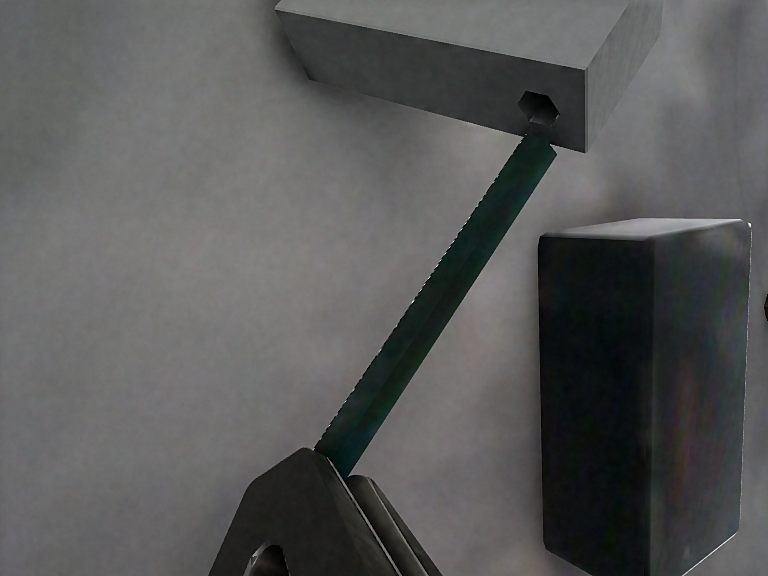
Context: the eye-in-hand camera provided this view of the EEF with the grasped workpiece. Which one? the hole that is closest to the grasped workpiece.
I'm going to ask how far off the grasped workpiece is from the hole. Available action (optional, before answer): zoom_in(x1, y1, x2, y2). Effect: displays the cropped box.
zoom_in(400, 60, 660, 320)
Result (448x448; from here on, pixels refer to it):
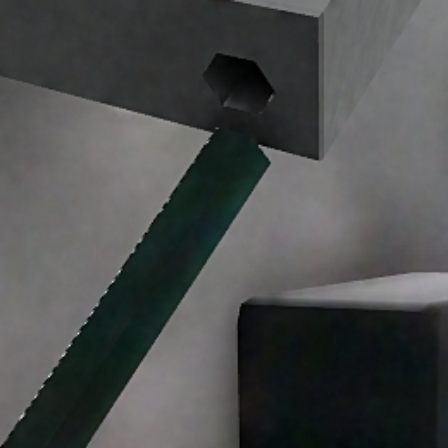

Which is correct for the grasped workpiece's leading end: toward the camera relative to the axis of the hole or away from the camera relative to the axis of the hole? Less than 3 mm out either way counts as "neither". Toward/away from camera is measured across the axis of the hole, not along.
away

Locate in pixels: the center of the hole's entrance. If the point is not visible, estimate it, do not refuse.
(238, 84)

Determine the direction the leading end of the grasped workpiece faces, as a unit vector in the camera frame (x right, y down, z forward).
[0.55, -0.80, 0.23]

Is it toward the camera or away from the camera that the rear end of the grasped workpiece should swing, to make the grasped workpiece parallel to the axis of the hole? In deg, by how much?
toward, 3°

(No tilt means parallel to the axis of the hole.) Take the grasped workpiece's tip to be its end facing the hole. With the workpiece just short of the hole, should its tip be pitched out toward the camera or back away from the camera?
Back away from the camera

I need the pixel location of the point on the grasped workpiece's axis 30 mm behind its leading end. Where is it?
(94, 368)

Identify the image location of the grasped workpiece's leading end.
(237, 152)

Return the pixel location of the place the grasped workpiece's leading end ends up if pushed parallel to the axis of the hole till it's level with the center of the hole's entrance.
(250, 133)

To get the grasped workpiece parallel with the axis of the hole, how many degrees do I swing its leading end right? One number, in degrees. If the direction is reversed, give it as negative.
0

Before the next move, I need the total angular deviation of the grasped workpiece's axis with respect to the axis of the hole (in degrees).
3°
